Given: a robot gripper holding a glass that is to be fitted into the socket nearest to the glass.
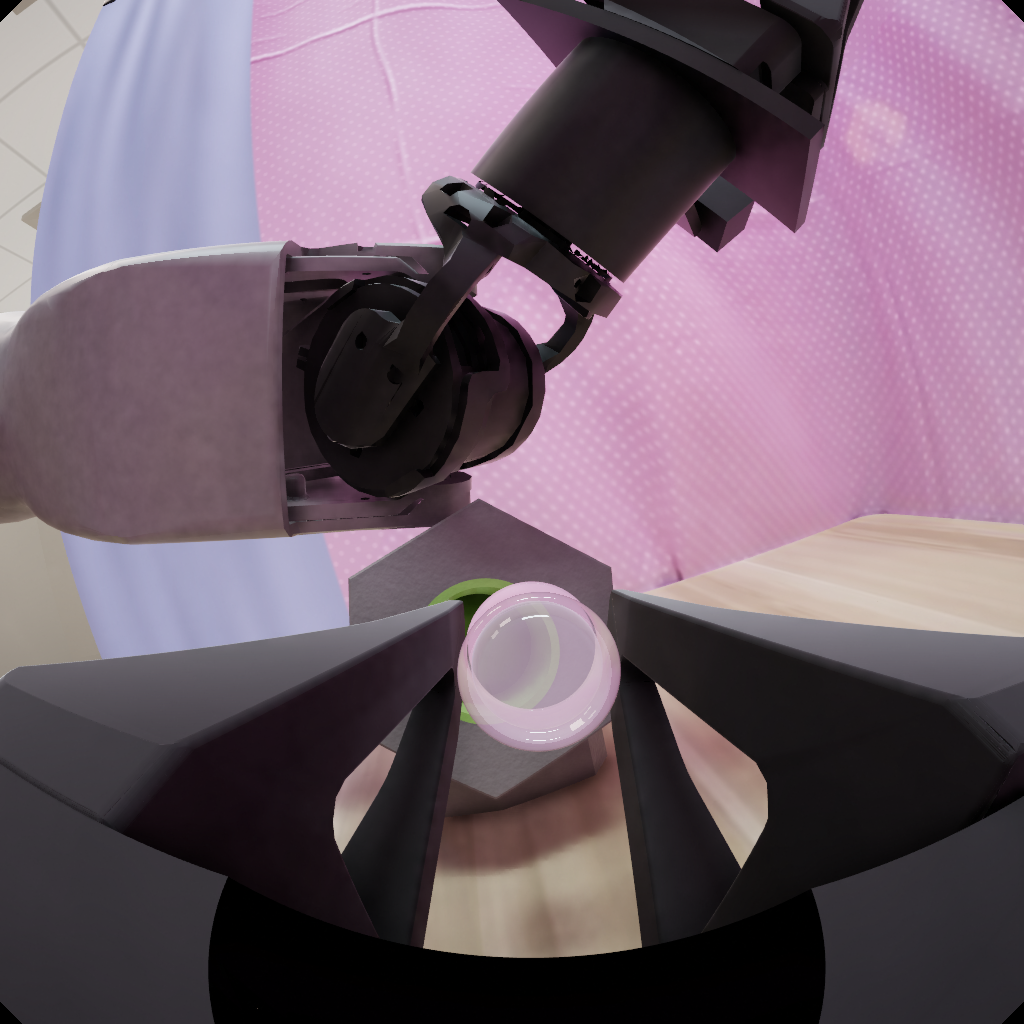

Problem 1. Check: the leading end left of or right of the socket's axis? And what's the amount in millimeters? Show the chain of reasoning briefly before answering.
Leading end at (531, 646), socket at (486, 652)
Gap along the axis ≈ 3.7 mm
Pushed straight in, it lands at (529, 646)
Its miss has a component of 43.1 px right
Scale that way ≈ 3.85 px/mm
Offset = 43.1 / 3.85 = 11.2 mm
=> Right, 11.2 mm
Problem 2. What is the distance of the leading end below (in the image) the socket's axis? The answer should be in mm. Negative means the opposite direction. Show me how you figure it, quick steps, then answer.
Leading end at (531, 646), socket at (486, 652)
Gap along the axis ≈ 3.7 mm
Pushed straight in, it lands at (529, 646)
Its miss has a component of 5.7 px up in the image
Scale that way ≈ 3.82 px/mm
Offset = 5.7 / 3.82 = 1.5 mm
=> -1.5
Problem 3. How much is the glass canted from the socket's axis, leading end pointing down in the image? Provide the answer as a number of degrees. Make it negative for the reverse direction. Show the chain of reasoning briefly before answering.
Leading end at (531, 646)
50 mm back along its center line: (536, 671)
If it were straight, that would be at (584, 663)
The difference has a component of 7.1 px down in the image
At about 6.47 px/mm, that's 7.1 / 6.47 = 1.1 mm
Its tail end leans asin(1.1 / 50) = 1° that way, so its leading end points up in the image
=> -1
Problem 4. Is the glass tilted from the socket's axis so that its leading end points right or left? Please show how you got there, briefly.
Leading end at (531, 646)
50 mm back along its center line: (536, 671)
If it were straight, that would be at (584, 663)
The difference has a component of 46.8 px left
At about 6.44 px/mm, that's 46.8 / 6.44 = 7.3 mm
Its tail end leans asin(7.3 / 50) = 8° that way, so its leading end points right
=> Right
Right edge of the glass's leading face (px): (597, 645)
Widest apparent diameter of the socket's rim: 131 px
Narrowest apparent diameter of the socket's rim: 128 px
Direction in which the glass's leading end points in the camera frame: [0.02, 0.20, 0.98]
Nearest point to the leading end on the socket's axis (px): (487, 653)
